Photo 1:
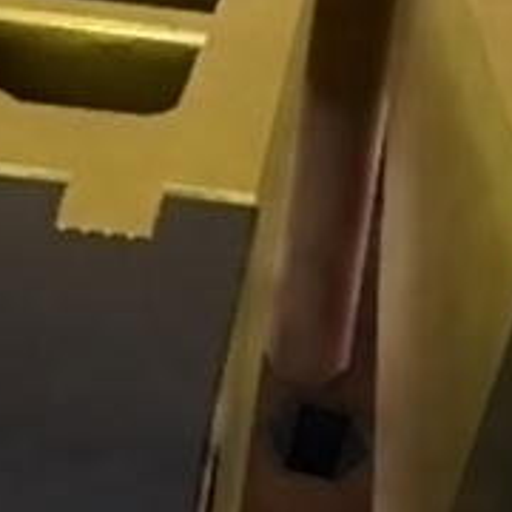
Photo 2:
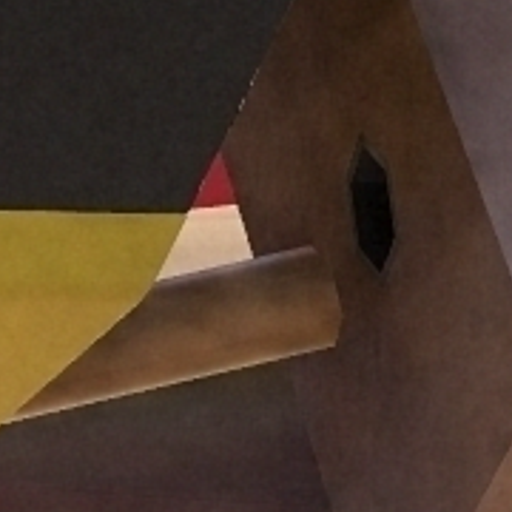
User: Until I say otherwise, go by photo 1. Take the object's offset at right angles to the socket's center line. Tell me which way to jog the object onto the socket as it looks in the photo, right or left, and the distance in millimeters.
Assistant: Right, 3.0 millimeters
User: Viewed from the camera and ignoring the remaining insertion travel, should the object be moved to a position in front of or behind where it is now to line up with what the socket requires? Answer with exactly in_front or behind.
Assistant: in_front
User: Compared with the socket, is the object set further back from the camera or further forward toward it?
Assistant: Further back
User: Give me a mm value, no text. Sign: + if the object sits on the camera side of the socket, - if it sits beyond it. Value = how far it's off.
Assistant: -5.2
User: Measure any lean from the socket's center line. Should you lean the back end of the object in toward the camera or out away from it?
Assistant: toward
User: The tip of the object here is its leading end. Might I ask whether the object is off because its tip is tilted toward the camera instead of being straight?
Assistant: Yes
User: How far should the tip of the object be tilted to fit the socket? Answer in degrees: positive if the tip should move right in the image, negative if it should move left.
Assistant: -4°
